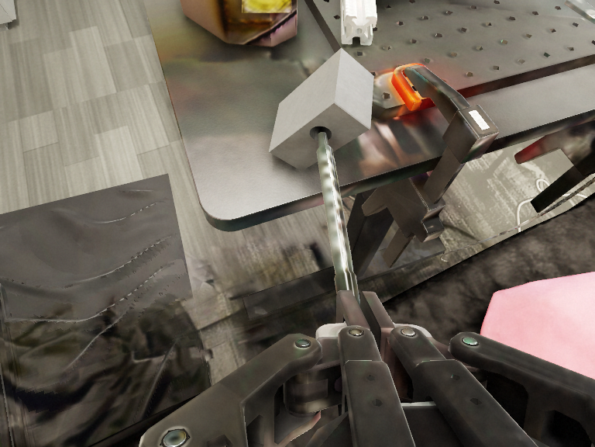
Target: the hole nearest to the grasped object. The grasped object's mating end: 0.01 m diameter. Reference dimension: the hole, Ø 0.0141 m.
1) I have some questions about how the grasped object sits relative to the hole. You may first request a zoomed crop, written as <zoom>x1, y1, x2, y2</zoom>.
<zoom>280, 100, 380, 200</zoom>
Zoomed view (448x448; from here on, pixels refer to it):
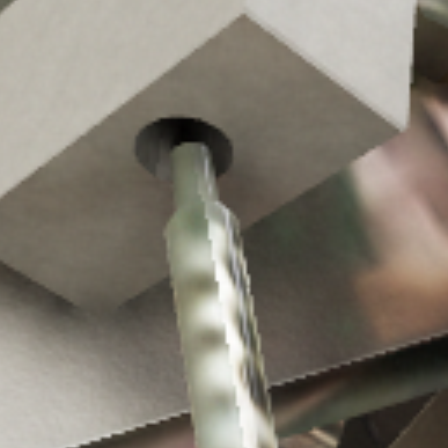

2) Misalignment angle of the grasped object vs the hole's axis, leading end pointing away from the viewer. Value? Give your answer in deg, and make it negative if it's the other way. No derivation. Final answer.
3
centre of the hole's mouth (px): x=183, y=151
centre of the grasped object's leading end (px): x=189, y=156
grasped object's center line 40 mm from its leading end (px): x=227, y=390
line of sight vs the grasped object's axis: 48 degrees
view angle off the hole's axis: 49 degrees

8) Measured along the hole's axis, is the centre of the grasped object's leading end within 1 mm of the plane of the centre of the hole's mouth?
yes
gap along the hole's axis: 0.9 mm
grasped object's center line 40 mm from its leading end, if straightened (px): x=155, y=395
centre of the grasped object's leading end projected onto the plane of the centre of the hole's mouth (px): x=190, y=152
